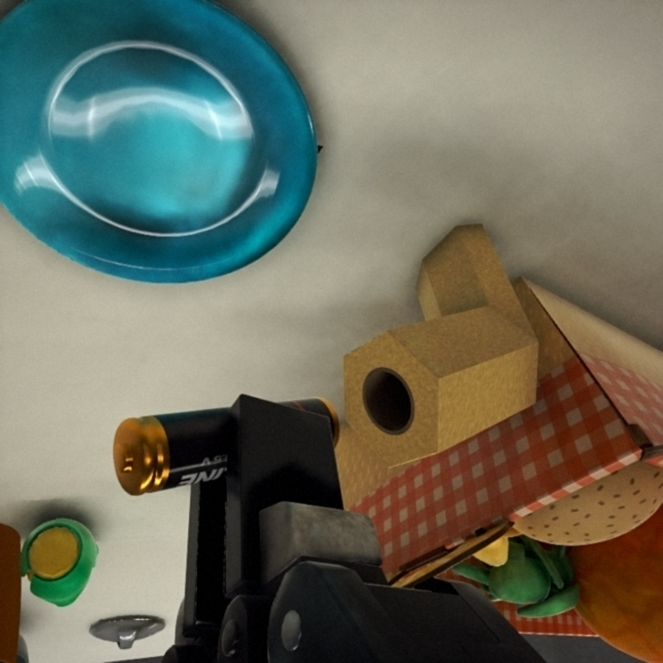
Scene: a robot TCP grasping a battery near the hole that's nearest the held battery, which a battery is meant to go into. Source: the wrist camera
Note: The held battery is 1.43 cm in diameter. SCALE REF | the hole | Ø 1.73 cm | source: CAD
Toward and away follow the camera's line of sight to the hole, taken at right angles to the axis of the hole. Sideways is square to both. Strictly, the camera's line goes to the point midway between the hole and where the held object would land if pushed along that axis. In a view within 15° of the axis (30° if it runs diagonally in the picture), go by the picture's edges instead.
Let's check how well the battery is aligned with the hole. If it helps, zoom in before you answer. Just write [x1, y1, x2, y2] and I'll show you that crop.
[70, 220, 470, 620]
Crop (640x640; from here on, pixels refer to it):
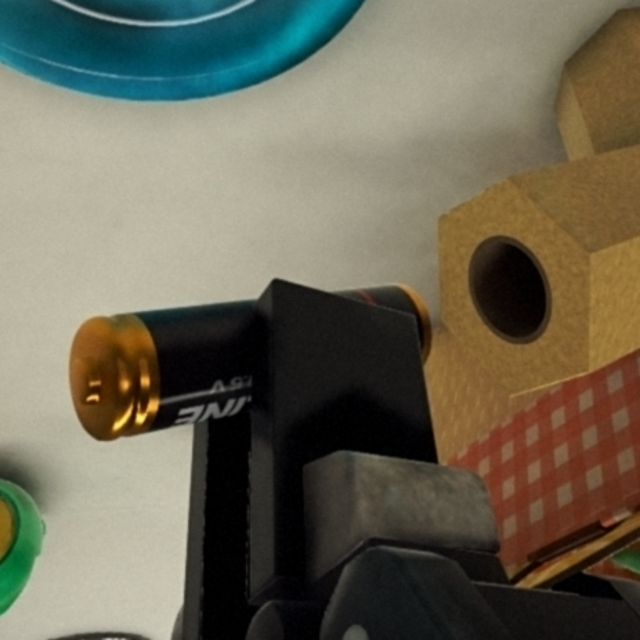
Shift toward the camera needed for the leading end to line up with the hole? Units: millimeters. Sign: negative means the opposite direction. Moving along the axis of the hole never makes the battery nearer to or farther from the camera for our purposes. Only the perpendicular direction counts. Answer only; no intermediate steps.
-4
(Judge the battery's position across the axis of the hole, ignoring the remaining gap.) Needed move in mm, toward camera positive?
-4 mm
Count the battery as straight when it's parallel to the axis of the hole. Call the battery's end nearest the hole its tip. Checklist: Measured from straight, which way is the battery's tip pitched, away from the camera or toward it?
The tip is pitched 5° away from the camera.
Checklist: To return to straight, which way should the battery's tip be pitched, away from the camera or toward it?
The tip should be pitched 5° toward the camera.
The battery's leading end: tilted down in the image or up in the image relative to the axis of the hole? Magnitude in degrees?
down, 8 deg
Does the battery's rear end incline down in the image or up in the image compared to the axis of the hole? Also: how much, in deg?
up, 8 deg
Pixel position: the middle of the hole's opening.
[508, 290]
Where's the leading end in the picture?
[402, 329]
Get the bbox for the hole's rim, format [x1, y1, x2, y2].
[473, 242, 546, 337]
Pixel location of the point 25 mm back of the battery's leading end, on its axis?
[265, 352]
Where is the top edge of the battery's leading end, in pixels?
[391, 284]
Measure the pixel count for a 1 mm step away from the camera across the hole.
4.0
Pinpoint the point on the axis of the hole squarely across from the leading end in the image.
[388, 334]
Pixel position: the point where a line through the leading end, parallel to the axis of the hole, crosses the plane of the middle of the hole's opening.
[523, 284]
